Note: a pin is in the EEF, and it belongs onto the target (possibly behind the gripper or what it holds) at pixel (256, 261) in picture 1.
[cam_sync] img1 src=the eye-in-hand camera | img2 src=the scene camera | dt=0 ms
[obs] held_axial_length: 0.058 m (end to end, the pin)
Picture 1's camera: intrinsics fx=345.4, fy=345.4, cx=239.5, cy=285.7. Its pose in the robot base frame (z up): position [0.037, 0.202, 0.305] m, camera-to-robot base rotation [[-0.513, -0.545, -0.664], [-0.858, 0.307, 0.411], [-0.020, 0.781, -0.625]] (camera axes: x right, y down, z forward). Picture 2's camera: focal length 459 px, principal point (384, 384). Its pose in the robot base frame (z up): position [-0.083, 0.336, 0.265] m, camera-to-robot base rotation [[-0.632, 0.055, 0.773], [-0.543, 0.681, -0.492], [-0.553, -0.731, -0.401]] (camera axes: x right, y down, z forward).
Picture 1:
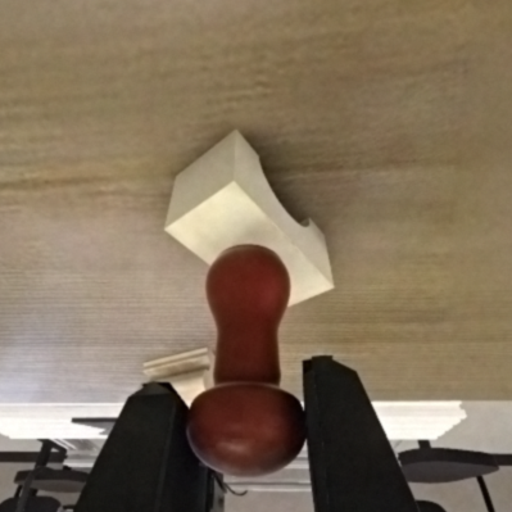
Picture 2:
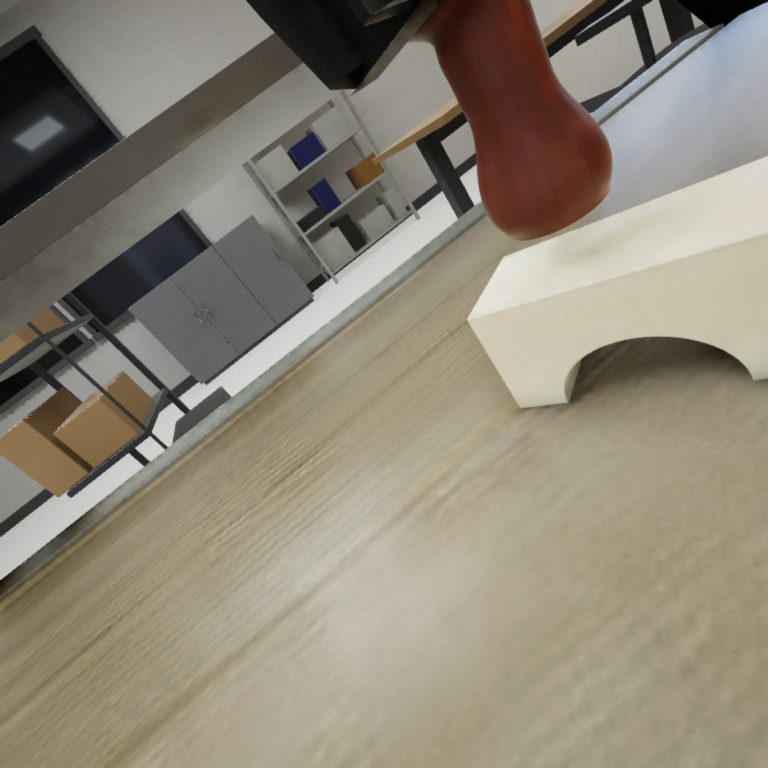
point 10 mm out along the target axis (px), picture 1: (257, 284)
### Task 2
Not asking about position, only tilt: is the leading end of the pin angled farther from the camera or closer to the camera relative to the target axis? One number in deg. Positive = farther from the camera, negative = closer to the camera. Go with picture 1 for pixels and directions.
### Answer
-3
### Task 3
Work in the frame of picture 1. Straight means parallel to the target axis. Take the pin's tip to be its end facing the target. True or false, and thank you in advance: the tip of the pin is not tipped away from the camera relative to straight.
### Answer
True
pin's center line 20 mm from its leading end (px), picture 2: (518, 120)
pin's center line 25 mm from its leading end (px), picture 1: (247, 338)
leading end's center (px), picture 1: (248, 266)
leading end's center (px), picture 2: (556, 211)
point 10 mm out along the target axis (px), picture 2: (593, 198)
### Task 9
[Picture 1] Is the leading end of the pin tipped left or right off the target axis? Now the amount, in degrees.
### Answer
0 degrees
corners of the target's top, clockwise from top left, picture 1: (163, 229), (233, 180), (335, 288), (271, 314)
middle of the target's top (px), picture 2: (611, 242)
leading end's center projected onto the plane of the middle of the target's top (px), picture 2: (574, 249)
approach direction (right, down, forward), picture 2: [0.55, 0.73, 0.40]
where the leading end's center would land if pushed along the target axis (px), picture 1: (248, 244)
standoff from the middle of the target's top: 9.6 mm
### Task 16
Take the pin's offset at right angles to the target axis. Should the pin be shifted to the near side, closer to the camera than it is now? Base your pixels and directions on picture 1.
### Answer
No
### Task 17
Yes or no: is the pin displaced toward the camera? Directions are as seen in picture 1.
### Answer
Yes
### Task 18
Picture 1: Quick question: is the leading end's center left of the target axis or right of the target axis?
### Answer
left
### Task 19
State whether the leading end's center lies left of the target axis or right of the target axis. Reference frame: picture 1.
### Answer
left
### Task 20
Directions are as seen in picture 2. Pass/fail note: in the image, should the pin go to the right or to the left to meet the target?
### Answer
To the right
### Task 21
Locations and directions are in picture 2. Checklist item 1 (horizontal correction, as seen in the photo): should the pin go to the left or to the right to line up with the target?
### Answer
Right
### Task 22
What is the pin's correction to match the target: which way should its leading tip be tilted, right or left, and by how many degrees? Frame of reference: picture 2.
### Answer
Right, 2 degrees
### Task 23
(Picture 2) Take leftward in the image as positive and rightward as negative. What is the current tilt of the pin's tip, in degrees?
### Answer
2°
